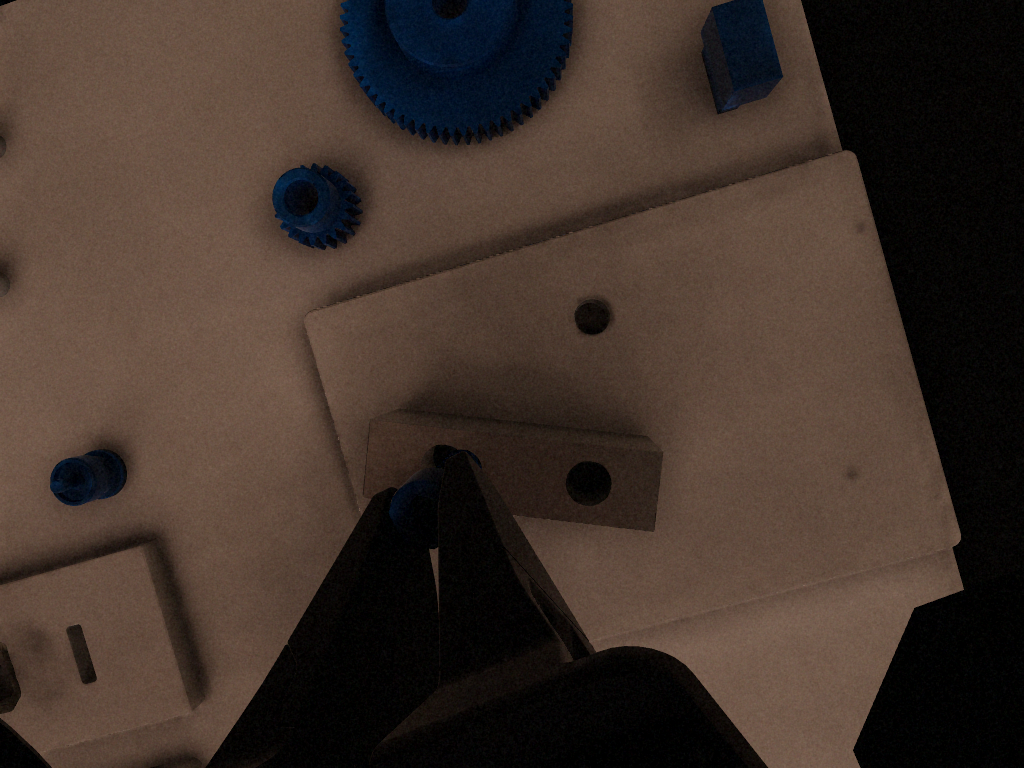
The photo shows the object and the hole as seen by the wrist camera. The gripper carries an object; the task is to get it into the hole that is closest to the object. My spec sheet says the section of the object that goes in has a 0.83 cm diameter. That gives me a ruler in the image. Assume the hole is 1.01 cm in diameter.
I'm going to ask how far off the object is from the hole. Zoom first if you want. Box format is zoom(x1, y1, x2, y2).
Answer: zoom(400, 380, 550, 530)
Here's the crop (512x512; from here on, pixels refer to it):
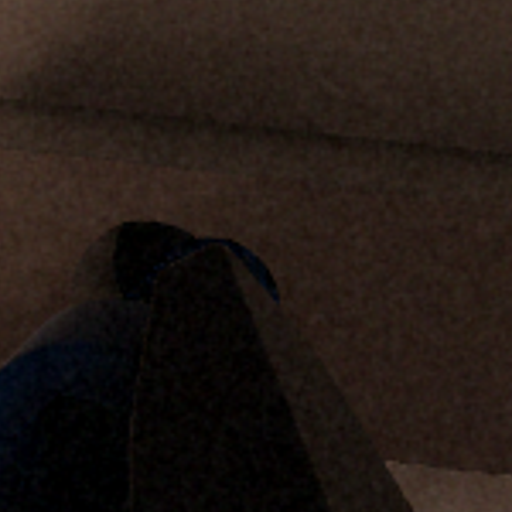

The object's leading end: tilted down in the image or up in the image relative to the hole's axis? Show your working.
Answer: Leading end at (215, 298)
20 mm back along its center line: (122, 408)
If it were straight, that would be at (167, 354)
The difference has a component of 55.4 px down in the image
At about 18.39 px/mm, that's 55.4 / 18.39 = 3.0 mm
Its back end leans asin(3.0 / 20) = 9° that way, so its leading end points up in the image
Final answer: up

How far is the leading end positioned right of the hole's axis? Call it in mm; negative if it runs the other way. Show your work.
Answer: Leading end at (215, 298), hole at (147, 296)
Gap along the axis ≈ 12.3 mm
Pushed straight in, it lands at (238, 270)
Its miss has a component of 91.9 px right
Scale that way ≈ 15.04 px/mm
Offset = 91.9 / 15.04 = 6.1 mm
Final answer: 6.1

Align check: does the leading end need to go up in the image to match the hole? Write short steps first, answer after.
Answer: Leading end at (215, 298), hole at (147, 296)
Gap along the axis ≈ 12.3 mm
Pushed straight in, it lands at (238, 270)
Its miss has a component of 26.7 px up in the image
Scale that way ≈ 15.06 px/mm
Offset = 26.7 / 15.06 = 1.8 mm
Final answer: no

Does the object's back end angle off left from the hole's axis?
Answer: yes

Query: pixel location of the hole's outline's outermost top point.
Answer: (146, 219)

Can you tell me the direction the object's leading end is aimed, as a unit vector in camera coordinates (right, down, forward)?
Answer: [0.19, -0.19, 0.96]

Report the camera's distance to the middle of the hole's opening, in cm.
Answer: 17.8 cm

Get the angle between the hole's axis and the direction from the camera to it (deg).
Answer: 12°

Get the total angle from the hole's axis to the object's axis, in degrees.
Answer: 11°
